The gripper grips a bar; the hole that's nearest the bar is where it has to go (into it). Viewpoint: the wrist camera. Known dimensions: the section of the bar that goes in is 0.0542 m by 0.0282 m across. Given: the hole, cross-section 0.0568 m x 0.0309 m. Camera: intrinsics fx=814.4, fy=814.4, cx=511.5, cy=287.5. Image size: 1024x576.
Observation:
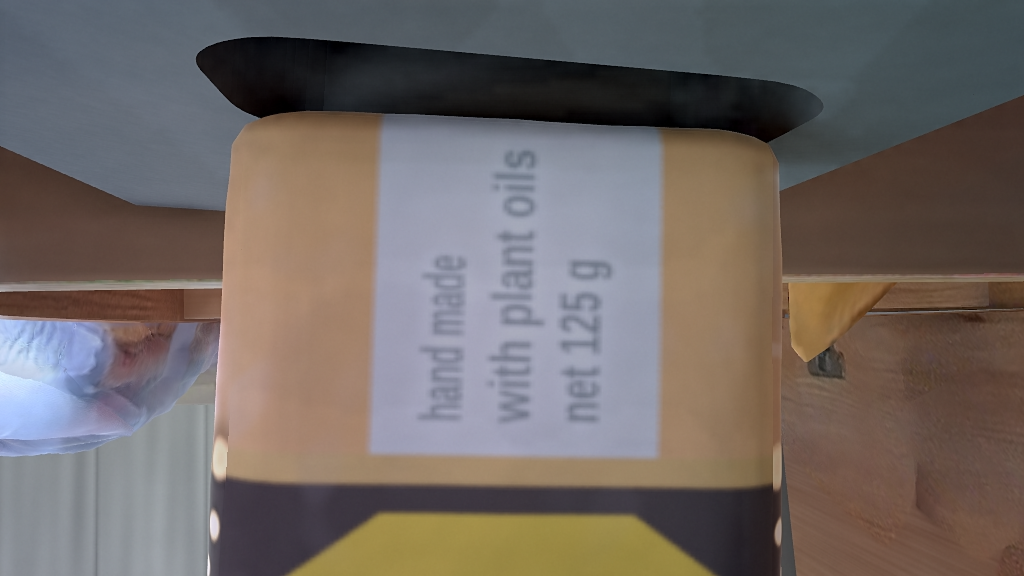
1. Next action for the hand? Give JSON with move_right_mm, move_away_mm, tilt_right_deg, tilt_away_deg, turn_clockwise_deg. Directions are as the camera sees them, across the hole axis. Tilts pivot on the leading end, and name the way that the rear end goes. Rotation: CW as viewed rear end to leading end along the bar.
{"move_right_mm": 0.2, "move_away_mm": -5.5, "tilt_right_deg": -2, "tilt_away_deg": 0, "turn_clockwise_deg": 3}
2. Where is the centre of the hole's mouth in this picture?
[511, 110]
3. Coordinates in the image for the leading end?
[507, 137]
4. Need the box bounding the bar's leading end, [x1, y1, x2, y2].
[232, 93, 787, 169]
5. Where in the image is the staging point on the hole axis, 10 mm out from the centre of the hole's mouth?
[506, 210]
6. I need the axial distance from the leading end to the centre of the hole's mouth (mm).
1 mm
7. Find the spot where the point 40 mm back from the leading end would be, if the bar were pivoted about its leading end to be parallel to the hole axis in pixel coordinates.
[487, 523]
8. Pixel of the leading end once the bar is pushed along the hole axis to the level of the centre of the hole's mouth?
[508, 124]
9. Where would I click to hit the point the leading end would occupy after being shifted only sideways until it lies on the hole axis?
[511, 124]
